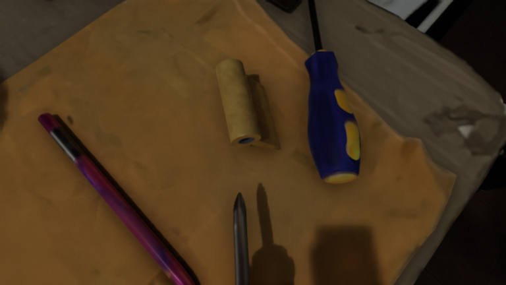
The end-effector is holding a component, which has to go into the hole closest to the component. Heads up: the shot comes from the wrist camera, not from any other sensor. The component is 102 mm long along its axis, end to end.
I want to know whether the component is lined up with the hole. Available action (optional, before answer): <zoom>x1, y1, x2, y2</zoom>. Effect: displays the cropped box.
<zoom>140, 115, 310, 285</zoom>
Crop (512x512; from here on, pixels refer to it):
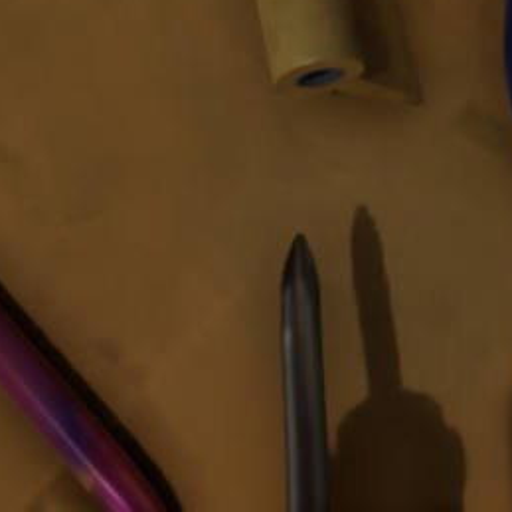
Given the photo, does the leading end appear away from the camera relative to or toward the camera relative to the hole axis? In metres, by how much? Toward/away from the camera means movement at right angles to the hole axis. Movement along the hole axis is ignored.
0.0051 m toward
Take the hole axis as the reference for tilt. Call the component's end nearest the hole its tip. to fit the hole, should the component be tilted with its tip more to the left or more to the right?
left
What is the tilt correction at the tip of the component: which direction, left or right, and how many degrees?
Left, 9.8°
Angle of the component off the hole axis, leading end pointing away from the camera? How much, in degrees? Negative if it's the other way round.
10.9
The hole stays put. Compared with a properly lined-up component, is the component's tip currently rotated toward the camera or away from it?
The tip is rotated 10.9° away from the camera.
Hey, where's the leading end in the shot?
[299, 234]
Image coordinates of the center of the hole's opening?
[320, 77]
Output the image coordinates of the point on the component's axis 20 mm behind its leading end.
[301, 372]
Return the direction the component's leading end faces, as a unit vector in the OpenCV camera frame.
[-0.04, -0.86, 0.51]
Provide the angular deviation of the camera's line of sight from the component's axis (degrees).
70.1
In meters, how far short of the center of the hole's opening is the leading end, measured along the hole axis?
0.0259 m
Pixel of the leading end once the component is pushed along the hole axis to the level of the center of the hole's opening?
[267, 78]
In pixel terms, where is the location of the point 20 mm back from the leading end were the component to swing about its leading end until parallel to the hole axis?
[327, 371]
